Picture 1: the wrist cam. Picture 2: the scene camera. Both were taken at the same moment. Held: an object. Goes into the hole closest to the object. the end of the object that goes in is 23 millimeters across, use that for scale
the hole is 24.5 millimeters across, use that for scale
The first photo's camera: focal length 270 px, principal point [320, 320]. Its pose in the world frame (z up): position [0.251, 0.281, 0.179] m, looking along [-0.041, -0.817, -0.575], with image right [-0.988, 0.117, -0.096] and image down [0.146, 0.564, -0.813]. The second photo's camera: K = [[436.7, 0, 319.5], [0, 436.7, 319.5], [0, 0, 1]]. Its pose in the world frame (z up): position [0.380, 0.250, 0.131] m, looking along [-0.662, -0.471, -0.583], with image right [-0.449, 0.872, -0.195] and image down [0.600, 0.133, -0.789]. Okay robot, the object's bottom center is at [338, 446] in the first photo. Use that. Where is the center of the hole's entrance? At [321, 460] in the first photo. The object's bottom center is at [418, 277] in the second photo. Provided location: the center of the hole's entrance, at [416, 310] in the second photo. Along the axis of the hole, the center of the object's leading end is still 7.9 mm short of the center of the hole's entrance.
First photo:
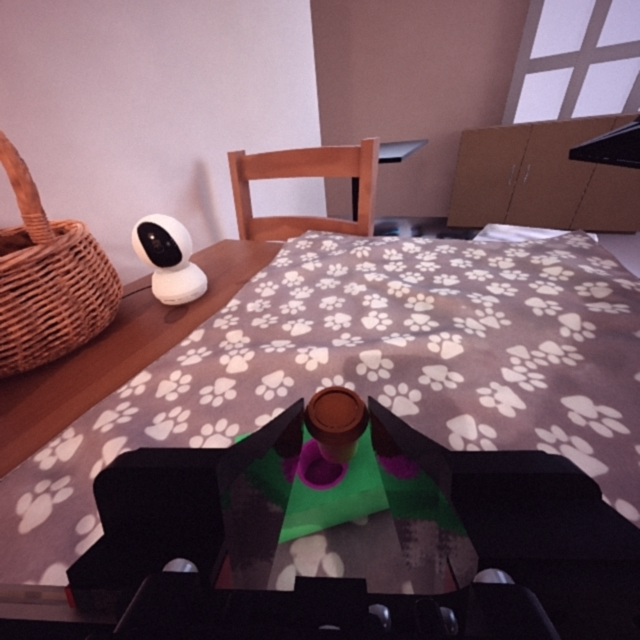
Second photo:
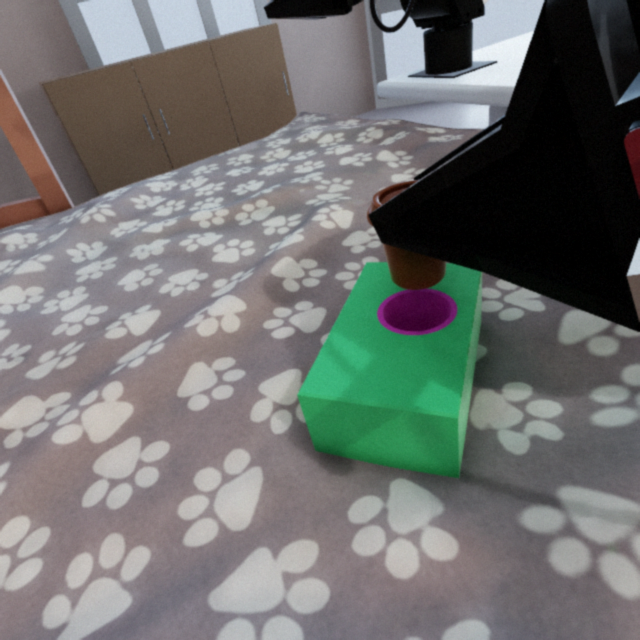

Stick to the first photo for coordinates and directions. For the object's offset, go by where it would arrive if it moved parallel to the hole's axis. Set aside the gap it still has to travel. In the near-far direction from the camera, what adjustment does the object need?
Move it nearer the camera.
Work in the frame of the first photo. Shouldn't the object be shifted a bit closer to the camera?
Yes
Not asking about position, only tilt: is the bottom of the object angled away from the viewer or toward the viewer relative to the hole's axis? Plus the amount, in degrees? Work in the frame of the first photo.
1 deg toward
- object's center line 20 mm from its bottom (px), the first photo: [336, 423]
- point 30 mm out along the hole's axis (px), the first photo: [315, 428]
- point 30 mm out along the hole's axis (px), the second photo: [410, 236]
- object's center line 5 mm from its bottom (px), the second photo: [417, 265]
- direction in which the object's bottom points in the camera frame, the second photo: [0.21, 0.80, 0.56]
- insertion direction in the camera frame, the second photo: [0.19, 0.79, 0.58]
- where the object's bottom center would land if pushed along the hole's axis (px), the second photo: [419, 294]
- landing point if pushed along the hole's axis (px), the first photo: [339, 454]
